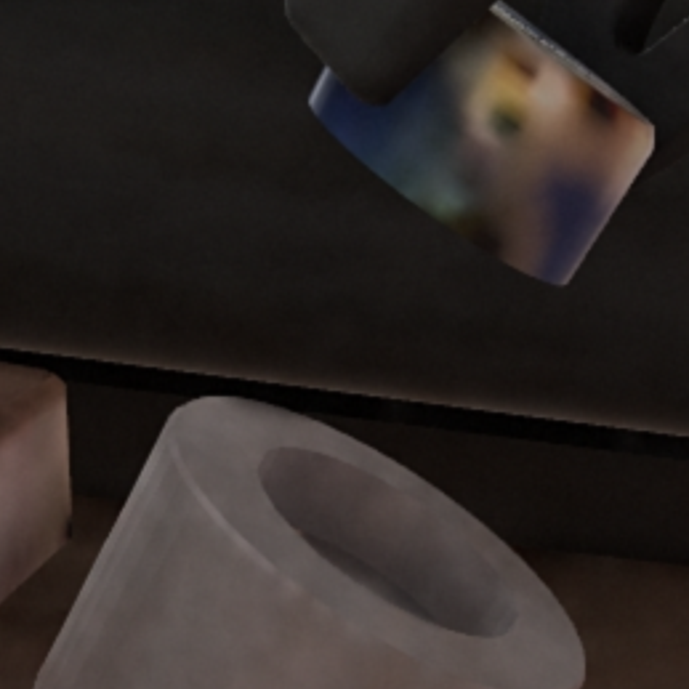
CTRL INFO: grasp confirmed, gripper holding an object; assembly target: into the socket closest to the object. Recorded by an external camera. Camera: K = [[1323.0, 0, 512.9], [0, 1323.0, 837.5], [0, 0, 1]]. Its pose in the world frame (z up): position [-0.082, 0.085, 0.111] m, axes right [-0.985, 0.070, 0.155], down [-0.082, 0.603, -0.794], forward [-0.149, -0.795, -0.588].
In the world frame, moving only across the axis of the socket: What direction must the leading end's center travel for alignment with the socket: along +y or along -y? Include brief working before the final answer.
Move right ≈ 13.4 mm, along [-0.90, 0.17, -0.41]
Move to the far side ≈ -11.5 mm, along [-0.14, -0.98, -0.10]
y: 13.4 × 0.17 + -11.5 × -0.98 = 13.5 mm
=> +y
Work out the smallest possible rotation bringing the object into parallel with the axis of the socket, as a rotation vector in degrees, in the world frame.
[2, 0, 1]
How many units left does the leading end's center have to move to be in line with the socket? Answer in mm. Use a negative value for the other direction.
-13.4
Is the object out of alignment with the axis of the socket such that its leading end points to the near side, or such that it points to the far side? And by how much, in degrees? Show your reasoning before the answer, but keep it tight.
If it were straight, the object would be seen about 83° from end-on
It's seen about 81° from end-on
Its tail end leans 83 - 81 = 2° to the near side, so its leading end points to the far side
=> 2° to the far side
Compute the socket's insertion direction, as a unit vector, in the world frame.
[0.42, 0.03, -0.91]
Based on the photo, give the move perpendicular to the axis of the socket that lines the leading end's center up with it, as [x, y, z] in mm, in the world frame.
[-10.4, 13.6, -4.3]
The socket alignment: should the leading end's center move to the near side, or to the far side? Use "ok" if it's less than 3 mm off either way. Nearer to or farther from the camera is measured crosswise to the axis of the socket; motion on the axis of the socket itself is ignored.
near side
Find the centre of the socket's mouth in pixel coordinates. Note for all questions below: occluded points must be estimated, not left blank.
[393, 540]
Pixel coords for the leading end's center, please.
[443, 191]
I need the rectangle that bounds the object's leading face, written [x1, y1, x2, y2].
[309, 96, 568, 285]
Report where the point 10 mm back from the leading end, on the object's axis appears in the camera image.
[498, 95]
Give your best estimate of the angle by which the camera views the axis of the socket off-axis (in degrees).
71
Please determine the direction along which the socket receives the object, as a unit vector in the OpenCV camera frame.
[-0.55, 0.71, 0.45]
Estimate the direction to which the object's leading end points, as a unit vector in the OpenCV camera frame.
[-0.55, 0.69, 0.48]
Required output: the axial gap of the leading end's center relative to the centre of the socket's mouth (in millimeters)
29.3
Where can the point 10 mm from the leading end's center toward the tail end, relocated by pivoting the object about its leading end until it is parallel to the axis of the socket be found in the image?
[498, 94]
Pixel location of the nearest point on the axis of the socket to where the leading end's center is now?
[551, 288]
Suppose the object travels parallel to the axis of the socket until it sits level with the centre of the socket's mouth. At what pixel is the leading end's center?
[302, 439]
